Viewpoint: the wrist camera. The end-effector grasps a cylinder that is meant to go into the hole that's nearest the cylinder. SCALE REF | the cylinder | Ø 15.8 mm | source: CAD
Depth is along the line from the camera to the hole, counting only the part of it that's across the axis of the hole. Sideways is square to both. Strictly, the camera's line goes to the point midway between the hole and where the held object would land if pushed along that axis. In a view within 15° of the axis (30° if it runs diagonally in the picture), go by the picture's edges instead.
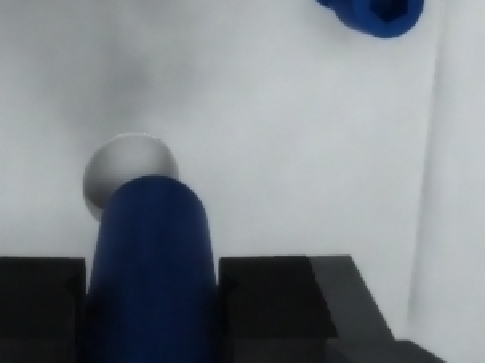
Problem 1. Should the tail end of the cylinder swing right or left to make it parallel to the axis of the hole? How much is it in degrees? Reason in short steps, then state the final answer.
Leading end at (154, 227)
20 mm back along its center line: (152, 306)
If it were straight, that would be at (189, 298)
The difference has a component of 36.6 px left
At about 8.67 px/mm, that's 36.6 / 8.67 = 4.2 mm
Its tail end leans asin(4.2 / 20) = 12° that way, so its leading end points right
So: Right, 12 deg
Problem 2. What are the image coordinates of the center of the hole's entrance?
(131, 182)
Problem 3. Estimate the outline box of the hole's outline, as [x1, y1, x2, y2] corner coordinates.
[83, 133, 179, 231]
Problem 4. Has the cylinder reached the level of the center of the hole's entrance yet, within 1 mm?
No
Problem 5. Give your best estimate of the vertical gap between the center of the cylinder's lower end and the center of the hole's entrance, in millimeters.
18.0 mm
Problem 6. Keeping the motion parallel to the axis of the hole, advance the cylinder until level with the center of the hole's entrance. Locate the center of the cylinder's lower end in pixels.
(132, 182)
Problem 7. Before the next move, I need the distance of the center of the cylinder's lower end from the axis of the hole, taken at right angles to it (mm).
0.0 mm
